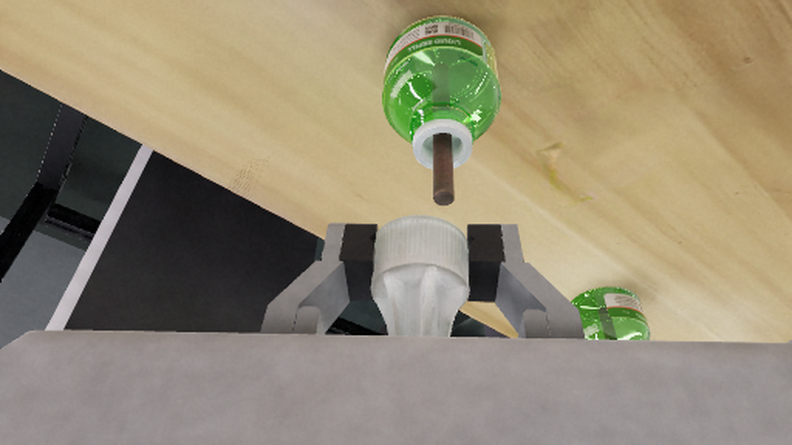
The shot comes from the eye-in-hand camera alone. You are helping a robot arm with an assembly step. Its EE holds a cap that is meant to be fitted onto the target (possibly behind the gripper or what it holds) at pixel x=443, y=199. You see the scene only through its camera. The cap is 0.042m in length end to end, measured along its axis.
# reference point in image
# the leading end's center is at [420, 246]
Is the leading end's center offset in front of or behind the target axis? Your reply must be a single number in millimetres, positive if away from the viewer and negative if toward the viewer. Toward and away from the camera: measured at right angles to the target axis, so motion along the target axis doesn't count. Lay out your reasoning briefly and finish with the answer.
Leading end at [420, 246], target at [443, 199]
Gap along the axis ≈ 18.0 mm
Pushed straight on, it lands at [420, 202]
Its miss has a component of 3.1 px away from the viewer
Scale that way ≈ 2.14 px/mm
Offset = 3.1 / 2.14 = 1.4 mm
Final answer: +1.4
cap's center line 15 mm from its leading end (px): [419, 286]
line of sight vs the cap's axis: 51 degrees
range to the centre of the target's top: 17.6 cm
